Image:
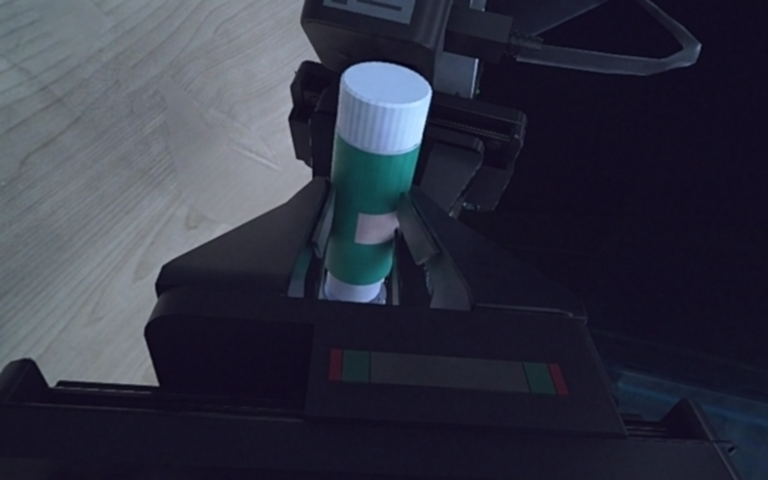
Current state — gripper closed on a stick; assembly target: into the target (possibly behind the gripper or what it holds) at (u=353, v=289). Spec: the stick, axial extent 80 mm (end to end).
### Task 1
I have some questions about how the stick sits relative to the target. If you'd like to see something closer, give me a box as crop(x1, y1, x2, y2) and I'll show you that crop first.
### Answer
crop(230, 130, 450, 350)
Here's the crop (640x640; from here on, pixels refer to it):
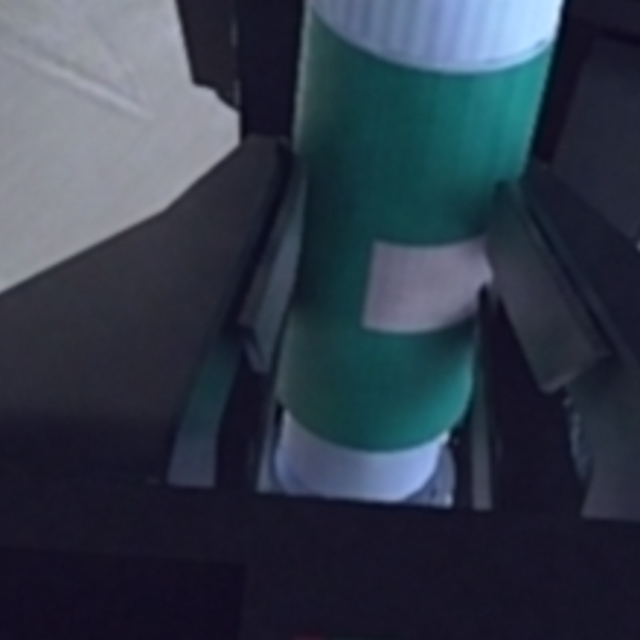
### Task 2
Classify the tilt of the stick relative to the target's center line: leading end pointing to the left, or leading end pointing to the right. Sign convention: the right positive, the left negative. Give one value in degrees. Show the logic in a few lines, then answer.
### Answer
Leading end at [360, 443]
50 mm back along its center line: [412, 130]
If it were straight, that would be at [414, 130]
The difference has a component of 1.9 px to the left
At about 9.72 px/mm, that's 1.9 / 9.72 = 0.2 mm
Its back end leans asin(0.2 / 50) = 0° that way
Answer: 0
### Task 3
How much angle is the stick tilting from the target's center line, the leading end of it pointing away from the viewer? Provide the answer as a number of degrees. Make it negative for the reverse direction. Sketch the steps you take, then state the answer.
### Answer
If it were straight, the stick would be seen about 41° from end-on
It's seen about 40° from end-on
Its back end leans 41 - 40 = 1° toward the viewer, so its leading end points away from the viewer
Answer: 1
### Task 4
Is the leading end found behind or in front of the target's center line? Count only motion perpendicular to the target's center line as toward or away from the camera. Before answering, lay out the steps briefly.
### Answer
Leading end at [360, 443], target at [359, 462]
Gap along the axis ≈ 1.8 mm
Pushed straight in, it lands at [359, 452]
Its miss has a component of 10.6 px away from the viewer
Scale that way ≈ 5.99 px/mm
Offset = 10.6 / 5.99 = 1.8 mm
Answer: behind
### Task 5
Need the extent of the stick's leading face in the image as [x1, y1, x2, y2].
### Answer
[283, 386, 436, 505]
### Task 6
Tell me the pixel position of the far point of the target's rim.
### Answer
[369, 402]
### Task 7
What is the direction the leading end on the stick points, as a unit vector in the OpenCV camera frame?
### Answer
[-0.15, 0.71, 0.69]
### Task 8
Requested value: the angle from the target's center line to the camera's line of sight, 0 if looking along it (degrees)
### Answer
40 degrees
